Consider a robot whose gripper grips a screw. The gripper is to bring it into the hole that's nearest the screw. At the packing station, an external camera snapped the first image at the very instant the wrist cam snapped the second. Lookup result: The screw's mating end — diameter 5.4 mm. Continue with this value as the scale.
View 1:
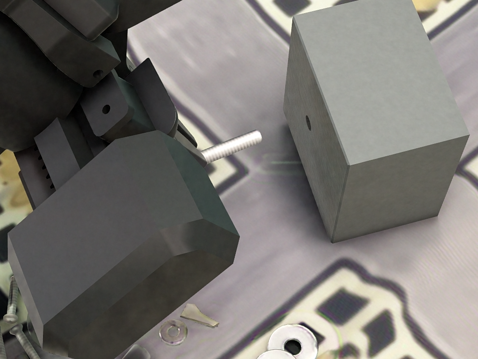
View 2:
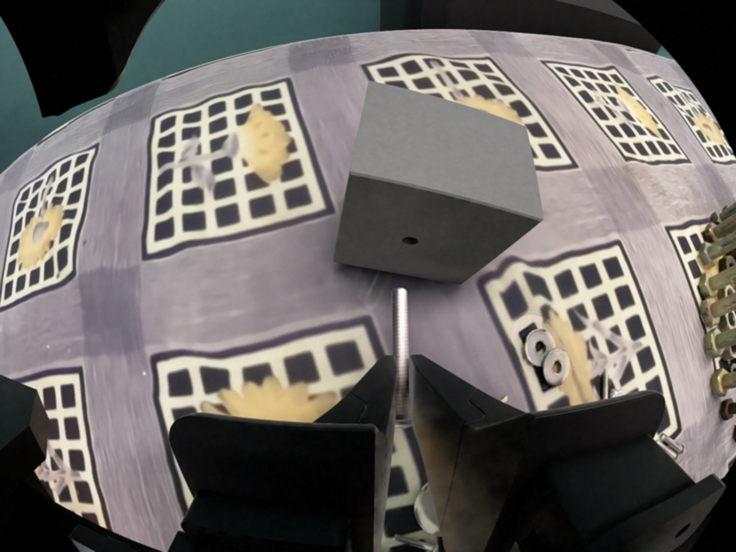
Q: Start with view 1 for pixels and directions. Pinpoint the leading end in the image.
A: [259, 135]

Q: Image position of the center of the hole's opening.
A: [308, 123]

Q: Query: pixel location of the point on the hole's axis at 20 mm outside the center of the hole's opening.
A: [257, 135]

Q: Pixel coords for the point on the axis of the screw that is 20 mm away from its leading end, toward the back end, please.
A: [211, 154]

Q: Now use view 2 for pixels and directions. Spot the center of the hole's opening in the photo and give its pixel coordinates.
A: [410, 240]

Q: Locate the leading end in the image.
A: [399, 289]

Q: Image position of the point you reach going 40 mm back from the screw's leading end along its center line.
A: [401, 402]

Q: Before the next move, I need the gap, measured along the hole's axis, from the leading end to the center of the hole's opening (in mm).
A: 18.5 mm

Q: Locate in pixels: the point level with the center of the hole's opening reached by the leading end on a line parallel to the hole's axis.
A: [403, 243]

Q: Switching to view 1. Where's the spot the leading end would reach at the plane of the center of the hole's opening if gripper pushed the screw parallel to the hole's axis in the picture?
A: [306, 123]

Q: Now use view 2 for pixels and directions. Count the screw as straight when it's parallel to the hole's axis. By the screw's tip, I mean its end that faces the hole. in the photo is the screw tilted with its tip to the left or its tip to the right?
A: left

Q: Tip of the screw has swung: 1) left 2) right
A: 1

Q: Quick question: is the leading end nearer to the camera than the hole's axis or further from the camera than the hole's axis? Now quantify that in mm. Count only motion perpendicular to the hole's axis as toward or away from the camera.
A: further, 2.7 mm

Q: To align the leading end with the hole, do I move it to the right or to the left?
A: right

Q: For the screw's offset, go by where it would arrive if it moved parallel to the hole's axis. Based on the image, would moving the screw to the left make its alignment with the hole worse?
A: Yes

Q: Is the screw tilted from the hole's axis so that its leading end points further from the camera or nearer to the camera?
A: nearer

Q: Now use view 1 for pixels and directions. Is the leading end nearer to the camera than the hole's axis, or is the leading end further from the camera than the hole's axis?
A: further

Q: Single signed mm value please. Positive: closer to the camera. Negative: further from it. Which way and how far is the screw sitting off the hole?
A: -3.6
